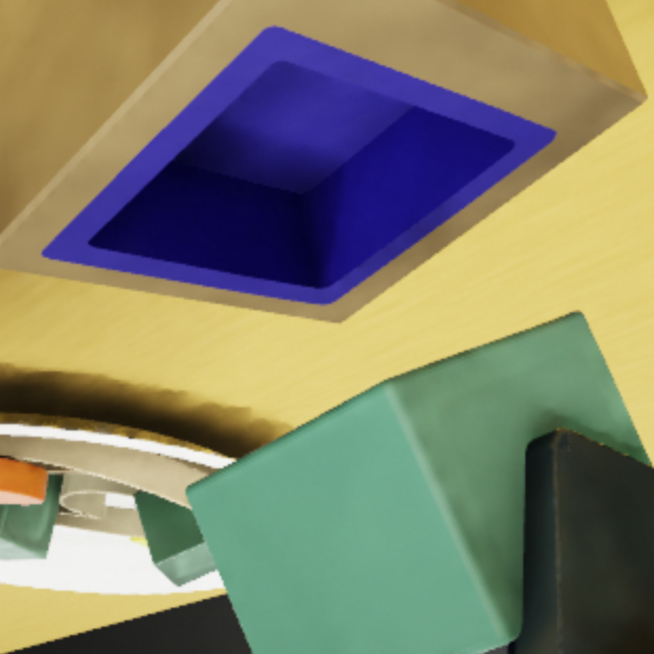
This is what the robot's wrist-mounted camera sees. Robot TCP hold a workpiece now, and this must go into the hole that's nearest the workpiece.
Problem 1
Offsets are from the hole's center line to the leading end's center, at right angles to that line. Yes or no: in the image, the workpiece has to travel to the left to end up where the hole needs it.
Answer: Yes
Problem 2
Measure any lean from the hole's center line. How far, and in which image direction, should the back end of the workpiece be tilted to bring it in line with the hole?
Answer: 11° to the left
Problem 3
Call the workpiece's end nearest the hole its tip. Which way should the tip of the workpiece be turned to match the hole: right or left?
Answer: Right
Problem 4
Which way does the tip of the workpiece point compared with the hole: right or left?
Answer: Left
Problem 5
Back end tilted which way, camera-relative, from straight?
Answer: Away from the camera.
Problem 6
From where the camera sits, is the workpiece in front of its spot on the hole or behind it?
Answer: behind
